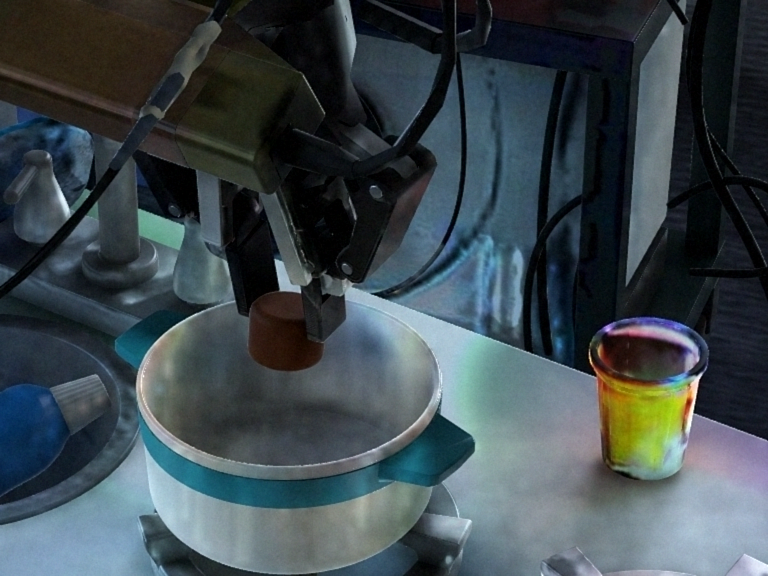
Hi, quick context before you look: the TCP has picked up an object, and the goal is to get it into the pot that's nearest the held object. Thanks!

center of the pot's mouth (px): (289, 376)
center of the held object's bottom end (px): (285, 357)
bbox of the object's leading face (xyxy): [249, 340, 320, 374]
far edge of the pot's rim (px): (287, 296)
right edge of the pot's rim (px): (435, 373)
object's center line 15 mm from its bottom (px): (287, 324)
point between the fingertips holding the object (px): (291, 322)
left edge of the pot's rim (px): (142, 379)
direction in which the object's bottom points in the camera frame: [-0.08, 0.90, 0.43]
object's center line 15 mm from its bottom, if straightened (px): (284, 326)
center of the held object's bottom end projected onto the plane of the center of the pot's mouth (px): (285, 377)
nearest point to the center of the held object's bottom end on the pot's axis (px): (288, 356)
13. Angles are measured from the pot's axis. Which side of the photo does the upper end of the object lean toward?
The right.
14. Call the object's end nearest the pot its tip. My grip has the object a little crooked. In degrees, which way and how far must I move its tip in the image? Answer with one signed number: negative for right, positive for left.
-5°
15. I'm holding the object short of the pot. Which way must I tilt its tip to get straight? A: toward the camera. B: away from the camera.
B
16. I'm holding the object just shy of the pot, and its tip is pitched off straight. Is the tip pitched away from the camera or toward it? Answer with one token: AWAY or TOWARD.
TOWARD
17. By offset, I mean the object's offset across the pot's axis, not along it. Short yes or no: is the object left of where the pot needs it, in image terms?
Yes
